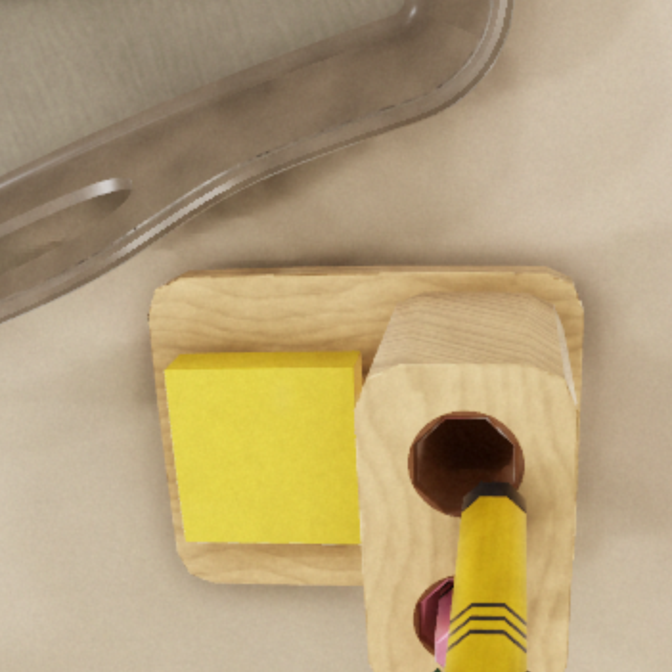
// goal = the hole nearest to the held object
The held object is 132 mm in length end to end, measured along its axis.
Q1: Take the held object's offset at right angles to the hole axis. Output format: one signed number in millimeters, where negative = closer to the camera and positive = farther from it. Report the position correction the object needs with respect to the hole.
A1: -8.2

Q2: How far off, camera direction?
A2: 8.2 mm too far from the camera.

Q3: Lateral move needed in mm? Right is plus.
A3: -6.5 mm

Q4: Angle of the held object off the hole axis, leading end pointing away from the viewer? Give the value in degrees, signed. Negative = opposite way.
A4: -2
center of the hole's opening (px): (466,465)
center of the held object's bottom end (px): (494,507)
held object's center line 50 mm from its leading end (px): (487,643)
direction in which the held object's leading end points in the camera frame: [0.04, -0.47, 0.88]
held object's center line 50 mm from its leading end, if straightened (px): (490,635)
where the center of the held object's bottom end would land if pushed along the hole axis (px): (494,503)
